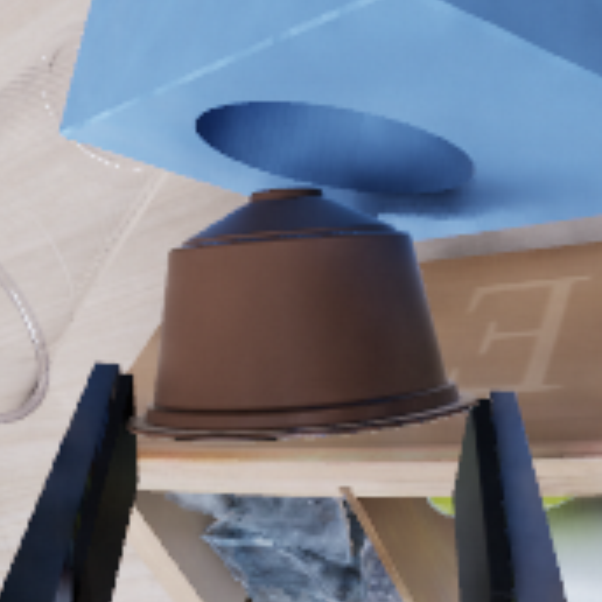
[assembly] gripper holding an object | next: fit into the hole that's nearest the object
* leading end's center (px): [285, 190]
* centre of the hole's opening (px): [334, 152]
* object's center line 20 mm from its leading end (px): [295, 318]
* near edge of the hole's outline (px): [344, 108]
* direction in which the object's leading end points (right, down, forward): [-0.08, -0.99, 0.14]
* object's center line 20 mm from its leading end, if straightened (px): [263, 315]
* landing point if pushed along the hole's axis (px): [293, 146]
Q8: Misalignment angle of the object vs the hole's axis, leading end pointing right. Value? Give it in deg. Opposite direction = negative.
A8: -14
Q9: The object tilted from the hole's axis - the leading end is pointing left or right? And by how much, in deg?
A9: 14° left
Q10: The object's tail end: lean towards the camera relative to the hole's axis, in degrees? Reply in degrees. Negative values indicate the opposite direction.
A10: -9
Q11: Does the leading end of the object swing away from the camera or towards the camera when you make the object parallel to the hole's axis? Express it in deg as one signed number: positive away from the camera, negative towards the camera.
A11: +9
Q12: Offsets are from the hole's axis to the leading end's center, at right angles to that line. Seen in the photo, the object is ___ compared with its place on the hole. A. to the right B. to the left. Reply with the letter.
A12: B
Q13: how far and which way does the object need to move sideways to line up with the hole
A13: 6.4 mm right
